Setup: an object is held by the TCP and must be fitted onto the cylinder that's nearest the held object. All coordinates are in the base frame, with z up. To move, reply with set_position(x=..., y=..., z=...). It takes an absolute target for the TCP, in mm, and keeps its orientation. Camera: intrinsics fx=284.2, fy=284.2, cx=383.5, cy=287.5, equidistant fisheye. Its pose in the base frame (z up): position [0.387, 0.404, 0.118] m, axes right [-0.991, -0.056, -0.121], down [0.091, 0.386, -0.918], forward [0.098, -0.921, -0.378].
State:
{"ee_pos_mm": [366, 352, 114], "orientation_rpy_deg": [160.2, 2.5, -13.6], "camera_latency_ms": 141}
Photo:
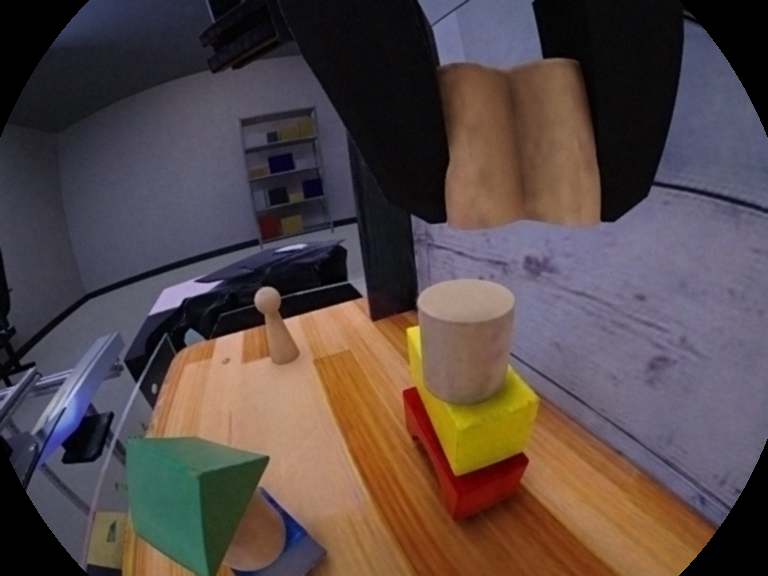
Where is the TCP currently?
[366, 352, 114]
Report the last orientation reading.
[160.2, 2.5, -13.6]
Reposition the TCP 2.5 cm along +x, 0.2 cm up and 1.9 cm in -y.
set_position(x=391, y=333, z=116)
